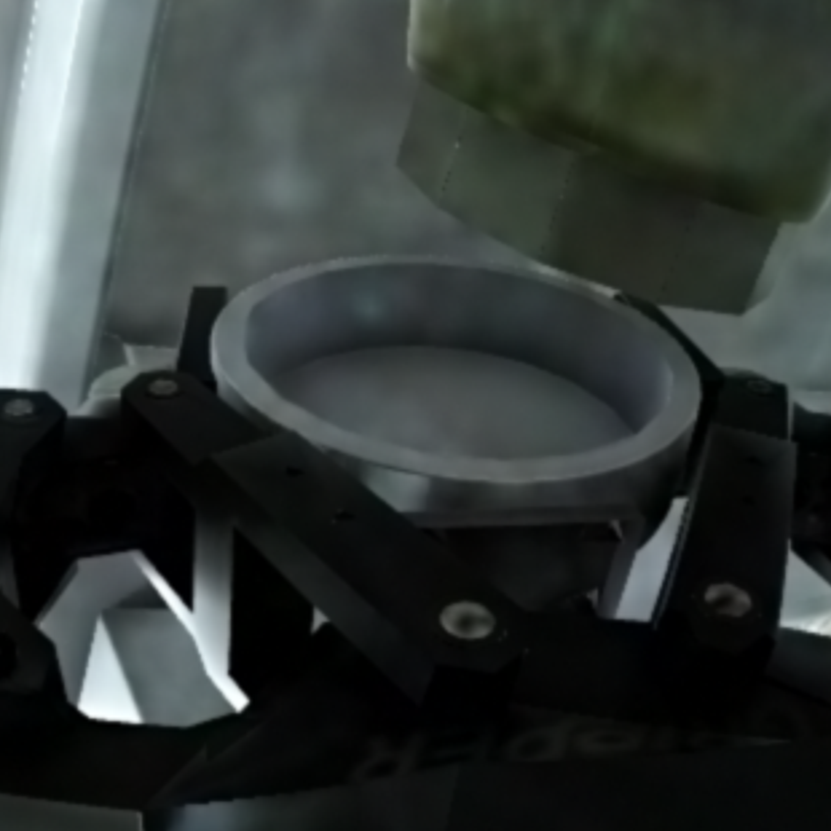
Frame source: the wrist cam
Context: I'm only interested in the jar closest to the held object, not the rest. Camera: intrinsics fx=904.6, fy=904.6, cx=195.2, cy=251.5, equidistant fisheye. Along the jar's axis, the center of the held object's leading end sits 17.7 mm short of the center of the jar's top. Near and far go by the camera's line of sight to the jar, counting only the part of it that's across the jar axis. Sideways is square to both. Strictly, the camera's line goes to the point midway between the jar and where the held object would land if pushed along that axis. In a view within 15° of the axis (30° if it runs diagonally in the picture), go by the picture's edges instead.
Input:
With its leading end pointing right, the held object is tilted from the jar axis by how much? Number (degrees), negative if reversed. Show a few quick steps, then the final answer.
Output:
Leading end at (459, 340)
10 mm back along its center line: (451, 398)
If it were straight, that would be at (438, 394)
The difference has a component of 13.7 px right
At about 6.37 px/mm, that's 13.7 / 6.37 = 2.2 mm
Its rear end leans asin(2.2 / 10) = 13° that way, so its leading end points left
So: -13
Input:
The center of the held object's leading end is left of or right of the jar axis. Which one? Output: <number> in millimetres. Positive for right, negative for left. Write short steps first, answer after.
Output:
Leading end at (459, 340), jar at (584, 216)
Gap along the axis ≈ 17.7 mm
Pushed straight on, it lands at (499, 233)
Its miss has a component of 73.0 px left
Scale that way ≈ 6.32 px/mm
Offset = 73.0 / 6.32 = 11.6 mm
So: -11.6
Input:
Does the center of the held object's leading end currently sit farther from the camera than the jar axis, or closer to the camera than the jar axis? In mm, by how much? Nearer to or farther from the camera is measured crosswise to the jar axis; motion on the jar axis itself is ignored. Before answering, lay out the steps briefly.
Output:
Leading end at (459, 340), jar at (584, 216)
Gap along the axis ≈ 17.7 mm
Pushed straight on, it lands at (499, 233)
Its miss has a component of 46.3 px closer to the camera
Scale that way ≈ 1.74 px/mm
Offset = 46.3 / 1.74 = 26.6 mm
So: closer, 26.6 mm
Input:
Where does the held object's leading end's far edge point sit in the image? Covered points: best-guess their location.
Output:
(498, 262)
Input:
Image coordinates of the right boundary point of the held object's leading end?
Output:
(703, 386)
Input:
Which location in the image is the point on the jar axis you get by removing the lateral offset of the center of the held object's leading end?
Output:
(548, 308)
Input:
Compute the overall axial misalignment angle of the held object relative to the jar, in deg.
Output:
13°
